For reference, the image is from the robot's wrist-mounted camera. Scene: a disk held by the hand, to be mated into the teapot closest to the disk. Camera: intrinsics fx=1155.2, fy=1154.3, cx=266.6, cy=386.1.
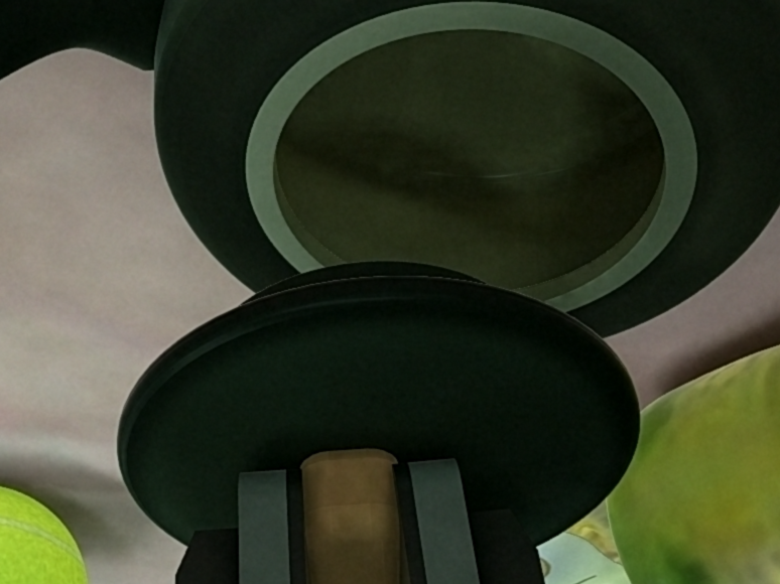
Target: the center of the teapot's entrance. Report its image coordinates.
(463, 190)
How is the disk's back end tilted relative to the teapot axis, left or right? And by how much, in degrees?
8° right
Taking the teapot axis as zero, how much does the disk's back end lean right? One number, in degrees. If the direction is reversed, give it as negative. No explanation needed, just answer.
8
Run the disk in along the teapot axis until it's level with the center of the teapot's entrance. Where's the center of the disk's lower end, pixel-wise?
(385, 216)
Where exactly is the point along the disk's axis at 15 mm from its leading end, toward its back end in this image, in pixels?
(377, 479)
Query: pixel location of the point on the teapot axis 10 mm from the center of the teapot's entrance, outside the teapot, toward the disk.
(460, 246)
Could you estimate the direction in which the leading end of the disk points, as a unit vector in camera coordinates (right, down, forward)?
[-0.01, -0.80, 0.60]
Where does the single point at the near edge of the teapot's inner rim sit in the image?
(481, 28)
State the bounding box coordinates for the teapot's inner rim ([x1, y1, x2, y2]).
[273, 31, 666, 311]
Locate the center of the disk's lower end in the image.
(368, 376)
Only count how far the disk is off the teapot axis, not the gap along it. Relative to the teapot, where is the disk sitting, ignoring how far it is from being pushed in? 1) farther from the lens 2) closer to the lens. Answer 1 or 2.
1
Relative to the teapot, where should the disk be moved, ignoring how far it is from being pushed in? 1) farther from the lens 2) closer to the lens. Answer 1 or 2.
2
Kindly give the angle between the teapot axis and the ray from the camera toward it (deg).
44
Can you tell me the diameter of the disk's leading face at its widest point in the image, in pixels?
342
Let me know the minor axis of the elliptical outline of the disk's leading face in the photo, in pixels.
209
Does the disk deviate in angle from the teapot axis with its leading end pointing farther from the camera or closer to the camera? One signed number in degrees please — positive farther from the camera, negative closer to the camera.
1
